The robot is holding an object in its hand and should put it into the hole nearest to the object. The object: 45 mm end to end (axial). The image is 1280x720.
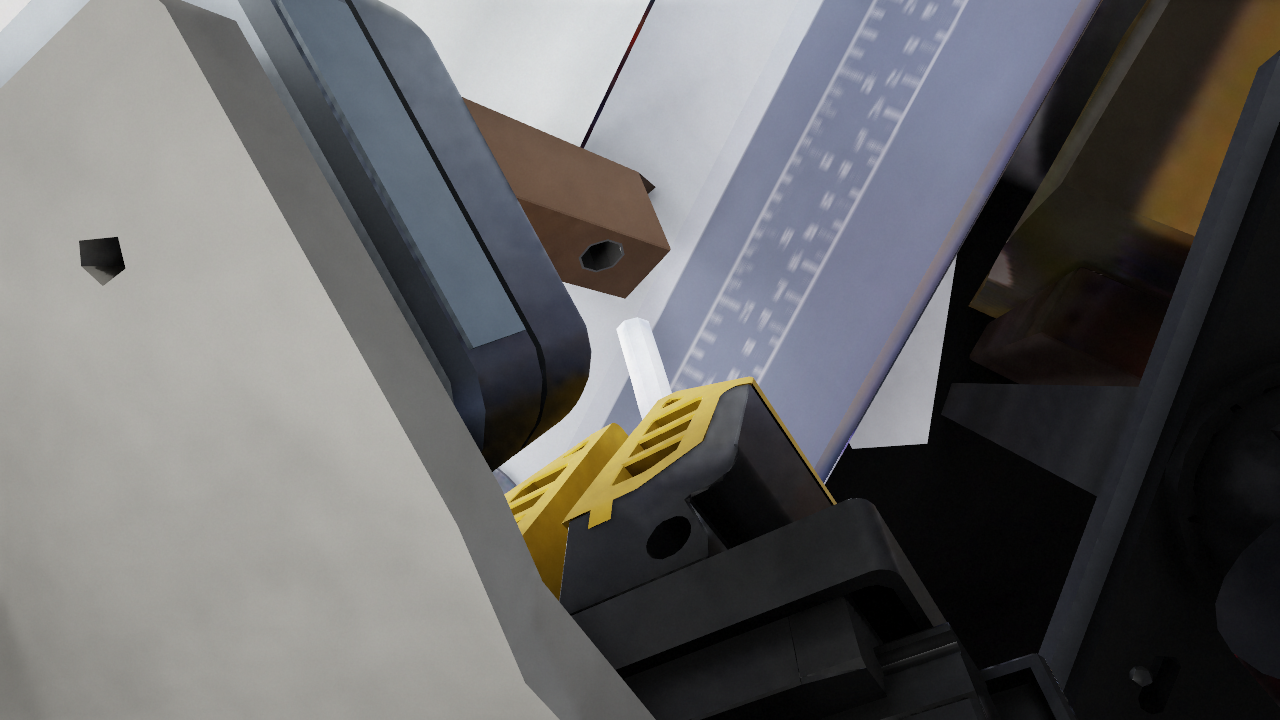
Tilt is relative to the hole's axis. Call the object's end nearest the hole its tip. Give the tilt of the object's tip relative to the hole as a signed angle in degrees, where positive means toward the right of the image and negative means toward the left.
+4°
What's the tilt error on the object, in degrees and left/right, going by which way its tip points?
4° right
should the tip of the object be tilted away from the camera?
no
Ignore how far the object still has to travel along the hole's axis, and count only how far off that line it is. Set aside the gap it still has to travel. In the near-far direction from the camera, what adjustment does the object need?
Move it farther from the camera.
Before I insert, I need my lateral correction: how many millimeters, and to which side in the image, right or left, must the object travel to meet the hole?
1.4 mm, left
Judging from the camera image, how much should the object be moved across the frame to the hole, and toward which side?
1.4 mm toward the left
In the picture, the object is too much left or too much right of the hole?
Too much right
